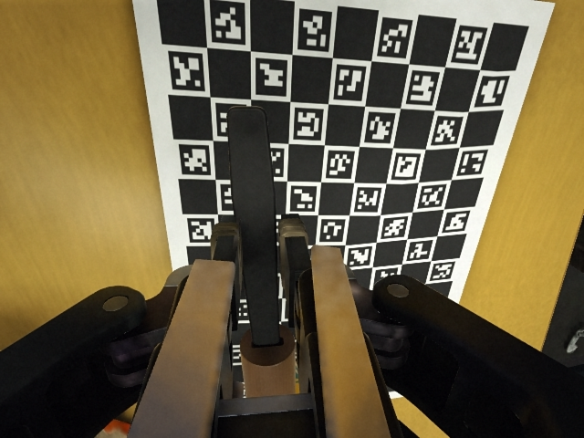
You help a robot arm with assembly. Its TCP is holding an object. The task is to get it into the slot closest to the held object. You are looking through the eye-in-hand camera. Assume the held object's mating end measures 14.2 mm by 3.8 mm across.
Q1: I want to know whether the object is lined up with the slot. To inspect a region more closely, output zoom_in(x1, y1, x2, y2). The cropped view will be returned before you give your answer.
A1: zoom_in(210, 240, 340, 370)
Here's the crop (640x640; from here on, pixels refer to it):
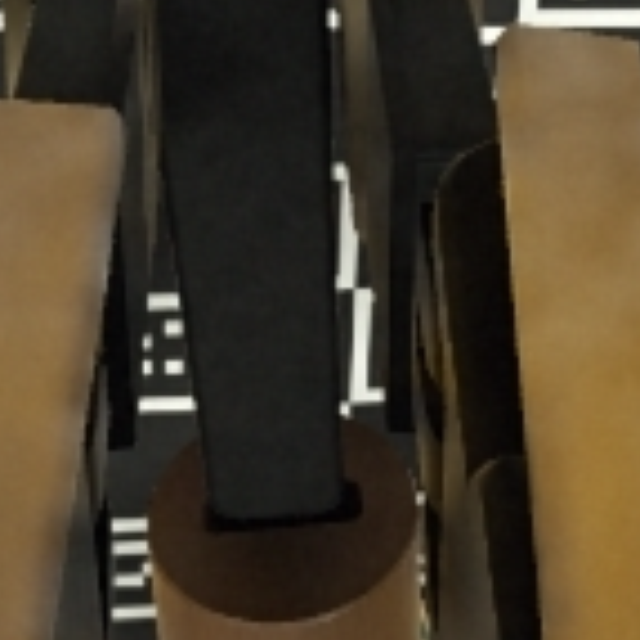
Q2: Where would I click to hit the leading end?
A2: (278, 506)
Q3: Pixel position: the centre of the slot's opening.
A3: (282, 506)
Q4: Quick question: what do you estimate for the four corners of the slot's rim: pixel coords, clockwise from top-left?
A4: (203, 493), (359, 478), (364, 519), (203, 535)
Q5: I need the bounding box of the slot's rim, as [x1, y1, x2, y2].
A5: [203, 478, 364, 535]
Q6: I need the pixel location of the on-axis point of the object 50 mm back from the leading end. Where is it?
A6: (242, 55)
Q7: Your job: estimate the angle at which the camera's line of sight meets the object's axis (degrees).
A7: 42°
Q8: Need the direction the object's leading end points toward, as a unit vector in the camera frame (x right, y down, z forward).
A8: [0.02, 0.89, 0.46]
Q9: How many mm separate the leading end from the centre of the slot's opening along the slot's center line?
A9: 3.1 mm
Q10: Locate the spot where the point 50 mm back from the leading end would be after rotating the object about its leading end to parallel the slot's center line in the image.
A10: (248, 58)
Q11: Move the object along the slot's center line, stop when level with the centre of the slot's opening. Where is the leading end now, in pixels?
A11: (280, 530)
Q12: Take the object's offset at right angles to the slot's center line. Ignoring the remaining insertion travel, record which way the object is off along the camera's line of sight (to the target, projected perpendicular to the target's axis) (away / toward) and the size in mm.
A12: Toward, 2.8 mm
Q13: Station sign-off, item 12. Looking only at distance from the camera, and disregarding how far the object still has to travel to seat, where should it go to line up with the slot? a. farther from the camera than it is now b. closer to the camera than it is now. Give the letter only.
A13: a
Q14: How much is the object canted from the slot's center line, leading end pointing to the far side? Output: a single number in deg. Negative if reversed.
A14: -1
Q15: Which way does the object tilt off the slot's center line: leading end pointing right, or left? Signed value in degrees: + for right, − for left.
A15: 1
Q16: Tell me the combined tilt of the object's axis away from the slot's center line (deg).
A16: 1°
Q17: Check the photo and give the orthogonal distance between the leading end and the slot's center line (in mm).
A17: 2.8 mm
